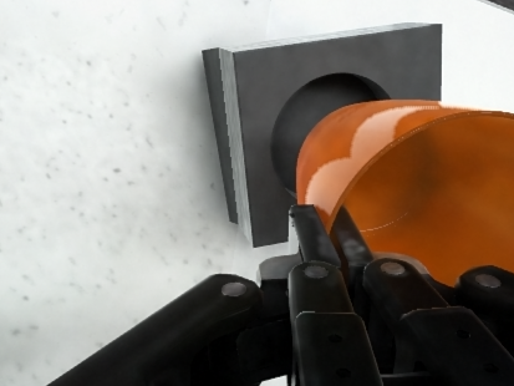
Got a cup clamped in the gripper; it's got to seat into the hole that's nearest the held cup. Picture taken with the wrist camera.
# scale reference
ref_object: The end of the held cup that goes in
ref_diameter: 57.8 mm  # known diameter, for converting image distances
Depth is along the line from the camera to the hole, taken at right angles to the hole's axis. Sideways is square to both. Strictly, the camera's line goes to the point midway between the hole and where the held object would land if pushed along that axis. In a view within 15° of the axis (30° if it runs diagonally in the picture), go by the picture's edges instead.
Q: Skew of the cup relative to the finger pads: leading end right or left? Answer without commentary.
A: left

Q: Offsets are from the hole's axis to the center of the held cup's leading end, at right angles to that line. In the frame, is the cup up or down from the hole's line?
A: It's down from the line in the frame.

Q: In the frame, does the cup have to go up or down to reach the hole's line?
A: It has to go up in the frame.

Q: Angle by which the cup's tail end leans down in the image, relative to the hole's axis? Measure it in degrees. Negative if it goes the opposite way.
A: 4

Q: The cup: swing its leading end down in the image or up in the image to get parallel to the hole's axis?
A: down

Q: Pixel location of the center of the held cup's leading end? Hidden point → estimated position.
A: [356, 165]

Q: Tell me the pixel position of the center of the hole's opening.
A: [336, 143]

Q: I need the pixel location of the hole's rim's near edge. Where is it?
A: [281, 109]

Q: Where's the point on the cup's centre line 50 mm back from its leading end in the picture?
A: [411, 213]

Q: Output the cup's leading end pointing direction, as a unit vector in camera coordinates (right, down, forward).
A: [-0.15, -0.39, 0.91]

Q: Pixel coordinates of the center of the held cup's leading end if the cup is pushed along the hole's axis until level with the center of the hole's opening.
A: [332, 150]

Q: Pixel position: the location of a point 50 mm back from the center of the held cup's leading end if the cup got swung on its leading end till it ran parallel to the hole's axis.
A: [418, 203]
